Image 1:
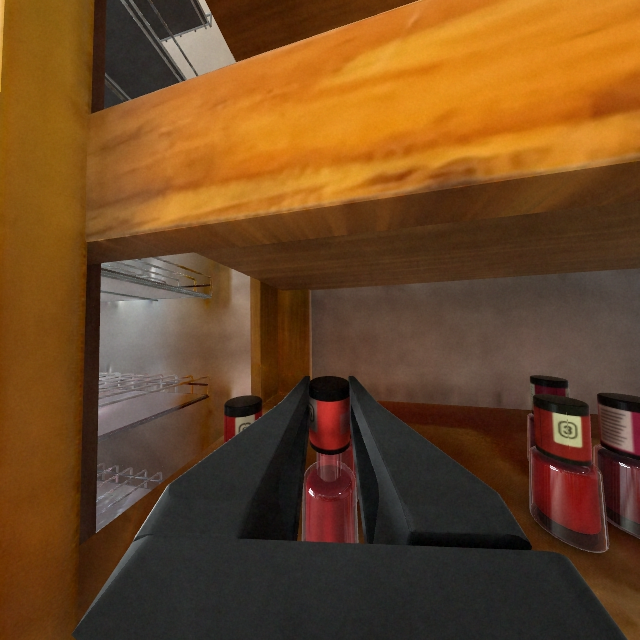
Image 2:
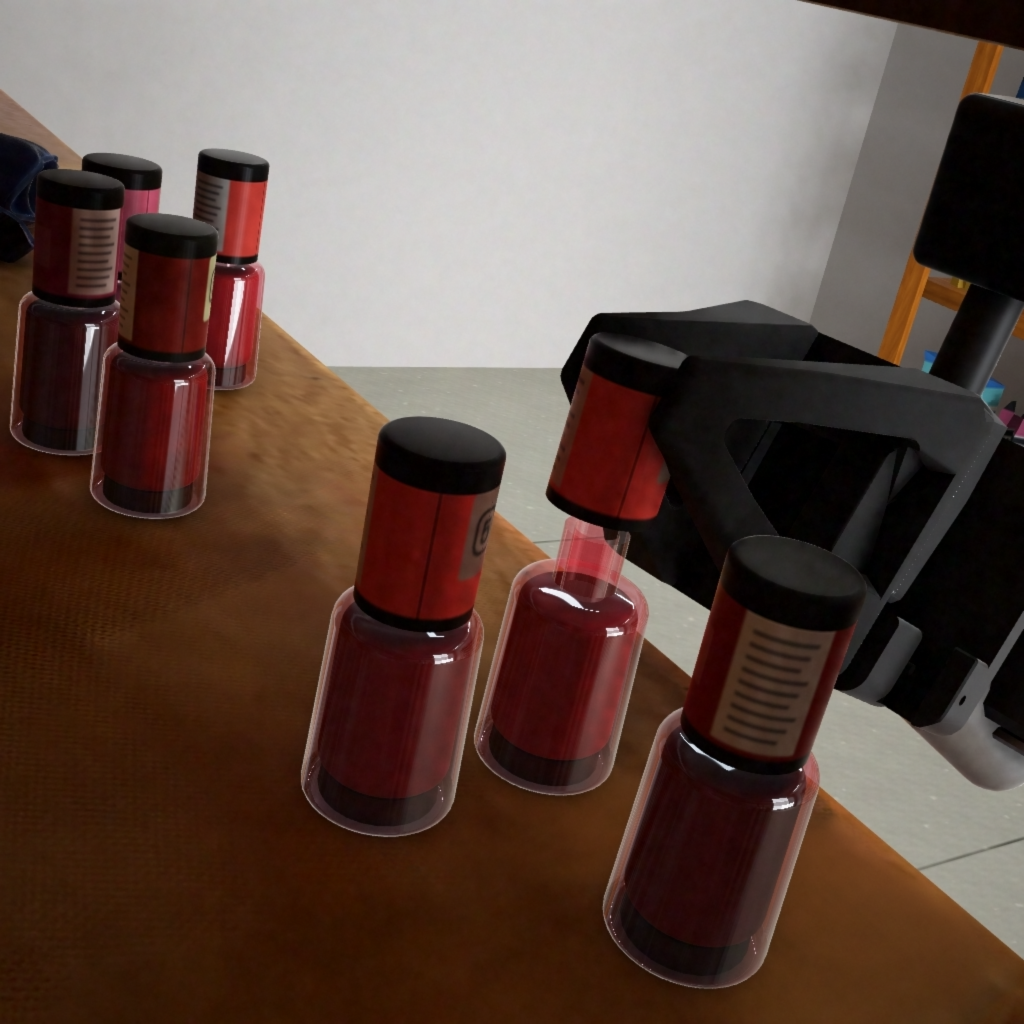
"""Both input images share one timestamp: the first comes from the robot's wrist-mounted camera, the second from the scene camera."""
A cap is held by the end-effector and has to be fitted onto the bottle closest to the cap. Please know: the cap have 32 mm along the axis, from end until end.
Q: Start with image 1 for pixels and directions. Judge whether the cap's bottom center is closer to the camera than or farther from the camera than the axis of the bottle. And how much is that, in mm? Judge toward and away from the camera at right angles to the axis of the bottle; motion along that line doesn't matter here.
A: 0.3 mm farther
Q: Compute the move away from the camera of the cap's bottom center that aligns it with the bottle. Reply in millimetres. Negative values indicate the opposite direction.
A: -0.3
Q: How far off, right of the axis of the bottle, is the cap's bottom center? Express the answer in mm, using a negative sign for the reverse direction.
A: 0.5
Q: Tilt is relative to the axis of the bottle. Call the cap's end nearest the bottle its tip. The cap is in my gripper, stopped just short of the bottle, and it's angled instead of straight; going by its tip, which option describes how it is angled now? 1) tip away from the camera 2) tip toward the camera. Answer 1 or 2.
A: 1
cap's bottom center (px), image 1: (329, 440)
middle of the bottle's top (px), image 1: (328, 449)
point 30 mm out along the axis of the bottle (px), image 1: (328, 392)
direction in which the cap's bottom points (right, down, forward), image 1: [0.01, 1.00, 0.06]
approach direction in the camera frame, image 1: [0.01, 1.00, -0.04]
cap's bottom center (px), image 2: (599, 507)
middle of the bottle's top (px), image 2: (597, 529)
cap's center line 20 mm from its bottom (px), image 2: (630, 410)
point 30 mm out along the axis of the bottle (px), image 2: (633, 384)
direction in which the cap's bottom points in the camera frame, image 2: [-0.26, 0.91, 0.33]
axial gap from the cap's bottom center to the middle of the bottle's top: 4.5 mm
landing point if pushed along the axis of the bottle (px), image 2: (594, 528)
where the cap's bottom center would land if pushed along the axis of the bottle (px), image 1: (329, 449)
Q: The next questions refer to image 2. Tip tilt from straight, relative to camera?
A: 4° toward the camera.
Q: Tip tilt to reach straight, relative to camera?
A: 4° away from the camera.
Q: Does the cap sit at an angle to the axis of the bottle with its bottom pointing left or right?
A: left
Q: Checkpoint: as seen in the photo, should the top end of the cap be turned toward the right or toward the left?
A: left
